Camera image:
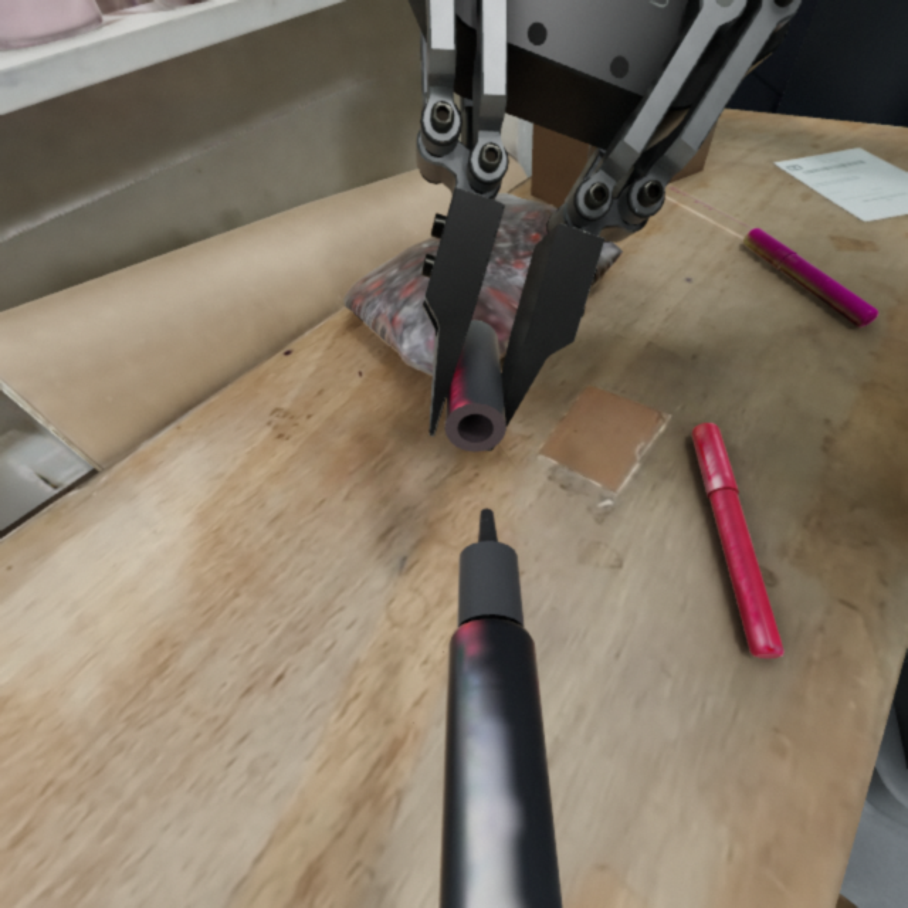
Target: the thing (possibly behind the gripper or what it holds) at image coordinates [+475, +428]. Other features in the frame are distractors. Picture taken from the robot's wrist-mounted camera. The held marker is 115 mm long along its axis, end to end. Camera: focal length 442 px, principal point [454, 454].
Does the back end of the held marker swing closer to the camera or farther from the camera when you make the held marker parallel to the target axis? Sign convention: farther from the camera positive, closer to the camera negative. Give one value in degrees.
0
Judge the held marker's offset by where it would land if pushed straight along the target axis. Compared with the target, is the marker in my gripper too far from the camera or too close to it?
It's too far from the camera.
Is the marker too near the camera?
No
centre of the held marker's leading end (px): [486, 512]
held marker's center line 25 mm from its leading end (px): [490, 618]
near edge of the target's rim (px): [475, 413]
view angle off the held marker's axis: 49°
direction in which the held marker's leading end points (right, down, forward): [0.03, -0.66, 0.75]
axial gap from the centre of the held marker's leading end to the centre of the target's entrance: 22.5 mm
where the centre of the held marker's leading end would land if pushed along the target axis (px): [484, 446]
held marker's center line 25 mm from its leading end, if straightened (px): [490, 618]
